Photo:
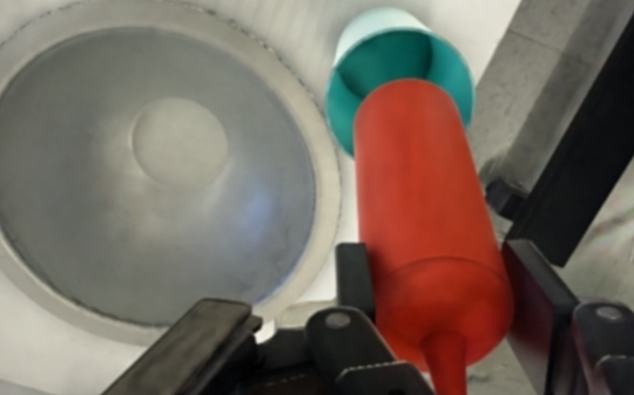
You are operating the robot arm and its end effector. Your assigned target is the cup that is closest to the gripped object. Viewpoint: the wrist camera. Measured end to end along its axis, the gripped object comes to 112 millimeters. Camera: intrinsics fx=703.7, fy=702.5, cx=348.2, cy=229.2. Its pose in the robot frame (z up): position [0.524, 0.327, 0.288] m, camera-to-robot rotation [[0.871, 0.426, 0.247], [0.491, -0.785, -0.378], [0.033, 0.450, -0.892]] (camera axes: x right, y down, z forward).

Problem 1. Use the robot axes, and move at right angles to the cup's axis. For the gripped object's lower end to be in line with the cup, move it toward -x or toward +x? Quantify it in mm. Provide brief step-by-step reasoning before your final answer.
Move to the right ≈ 0.3 mm, along [0.65, 0.76, 0.00]
Move further from the camera ≈ -6.1 mm, along [0.76, -0.65, 0.00]
x: 0.3 × 0.65 + -6.1 × 0.76 = -4.4 mm
Answer: 4.4 mm -x

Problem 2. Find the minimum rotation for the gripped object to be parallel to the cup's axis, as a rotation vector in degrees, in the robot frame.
[-11, -6, 0]

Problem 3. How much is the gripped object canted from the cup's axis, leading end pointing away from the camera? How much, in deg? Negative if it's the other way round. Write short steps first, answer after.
Leading end at [406, 125]
50 mm back along its center line: [422, 222]
If it were straight, that would be at [427, 186]
The difference has a component of 34.8 px further from the camera
At about 3.43 px/mm, that's 34.8 / 3.43 = 10.1 mm
Its back end leans asin(10.1 / 50) = 12° that way, so its leading end points nearer to the camera
Answer: -12

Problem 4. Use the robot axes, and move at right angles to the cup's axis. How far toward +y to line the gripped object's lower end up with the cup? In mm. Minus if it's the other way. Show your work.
Move to the right ≈ 0.3 mm, along [0.65, 0.76, 0.00]
Move further from the camera ≈ -6.1 mm, along [0.76, -0.65, 0.00]
y: 0.3 × 0.76 + -6.1 × -0.65 = 4.2 mm
Answer: 4.2

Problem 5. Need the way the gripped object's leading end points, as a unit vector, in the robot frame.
[-0.10, 0.19, -0.98]

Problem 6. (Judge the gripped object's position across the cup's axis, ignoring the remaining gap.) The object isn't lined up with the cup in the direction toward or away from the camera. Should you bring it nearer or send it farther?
Nearer

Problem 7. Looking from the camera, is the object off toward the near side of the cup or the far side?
Far side

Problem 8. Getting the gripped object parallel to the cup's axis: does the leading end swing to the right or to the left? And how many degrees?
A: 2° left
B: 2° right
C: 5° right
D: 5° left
D

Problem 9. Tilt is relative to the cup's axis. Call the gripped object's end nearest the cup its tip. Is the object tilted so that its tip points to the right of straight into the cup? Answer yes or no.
yes

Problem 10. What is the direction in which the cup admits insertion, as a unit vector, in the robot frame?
[0.00, 0.00, -1.00]

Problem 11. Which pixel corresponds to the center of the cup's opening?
[400, 104]

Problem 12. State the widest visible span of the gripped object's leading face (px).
107

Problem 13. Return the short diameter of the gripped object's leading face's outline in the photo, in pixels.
91

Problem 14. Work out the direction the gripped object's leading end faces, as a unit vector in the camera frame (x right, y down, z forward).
[-0.02, -0.63, 0.77]

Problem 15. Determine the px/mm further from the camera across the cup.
3.0

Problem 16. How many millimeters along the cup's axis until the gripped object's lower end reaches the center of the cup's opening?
3.5 mm

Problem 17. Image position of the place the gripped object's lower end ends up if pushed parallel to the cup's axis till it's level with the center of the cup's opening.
[405, 121]
